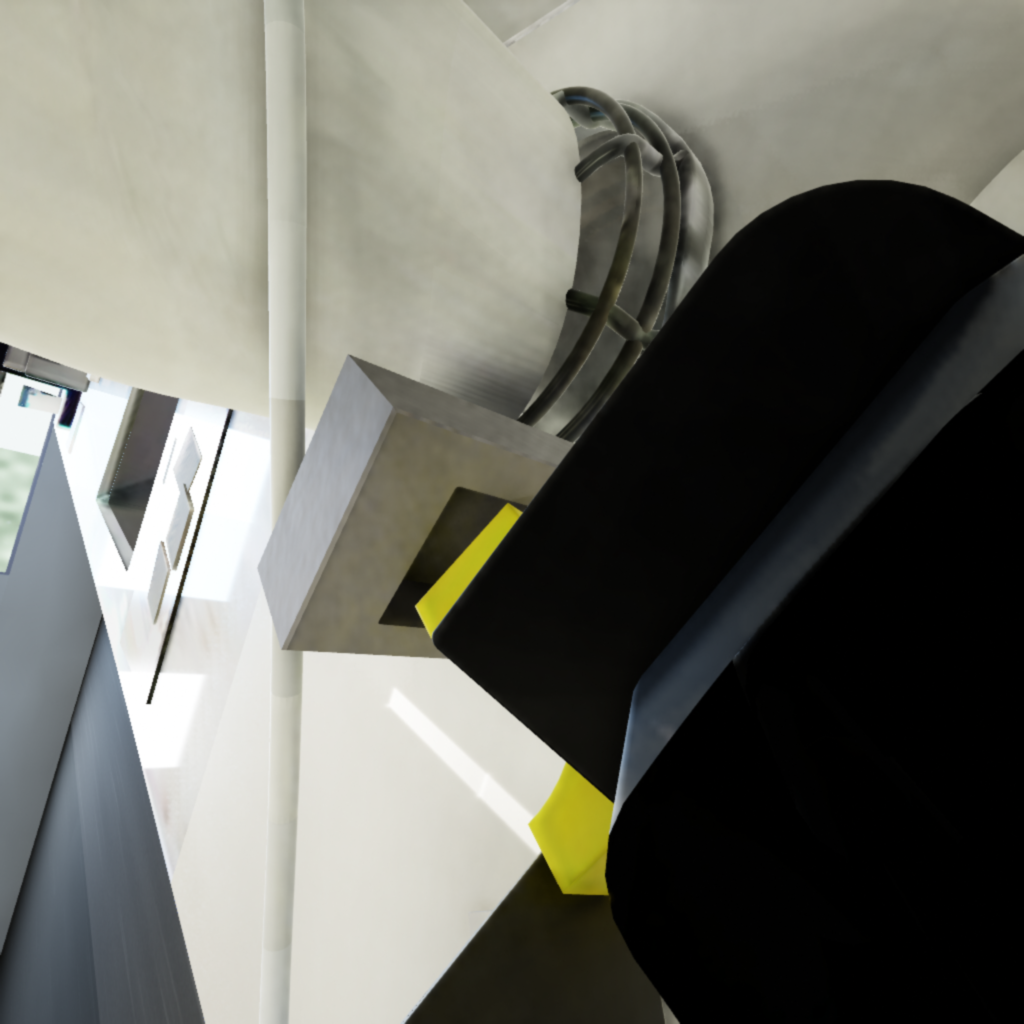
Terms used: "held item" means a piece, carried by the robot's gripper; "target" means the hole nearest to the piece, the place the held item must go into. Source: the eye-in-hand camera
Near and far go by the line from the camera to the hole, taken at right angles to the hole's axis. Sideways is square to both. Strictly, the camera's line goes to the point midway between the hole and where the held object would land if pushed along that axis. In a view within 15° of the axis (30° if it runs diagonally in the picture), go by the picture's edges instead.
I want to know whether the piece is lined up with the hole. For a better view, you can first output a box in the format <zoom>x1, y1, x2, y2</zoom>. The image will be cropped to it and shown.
<zoom>230, 380, 650, 800</zoom>
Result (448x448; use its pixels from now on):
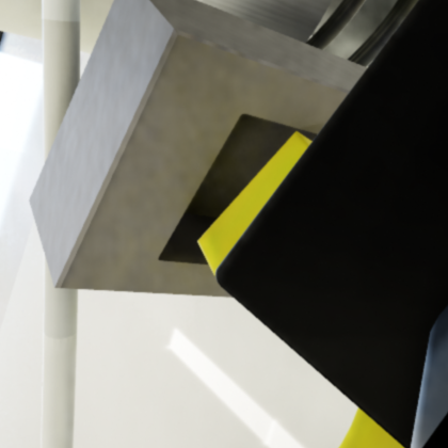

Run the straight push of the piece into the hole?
No. Tilt the piece's tail end 3° away from the camera, pivoting on its leading end. Twist it 14° counterclockwise, as seen from its tail end. Move the piece 0.0024 m left and 0.0055 m toward the camera. Then push it straight in.
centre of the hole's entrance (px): (274, 202)
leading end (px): (297, 213)
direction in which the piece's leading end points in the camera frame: [-0.43, -0.49, 0.75]
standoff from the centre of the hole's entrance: 0.0013 m
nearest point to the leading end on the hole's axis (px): (277, 206)
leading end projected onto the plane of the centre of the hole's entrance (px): (294, 210)
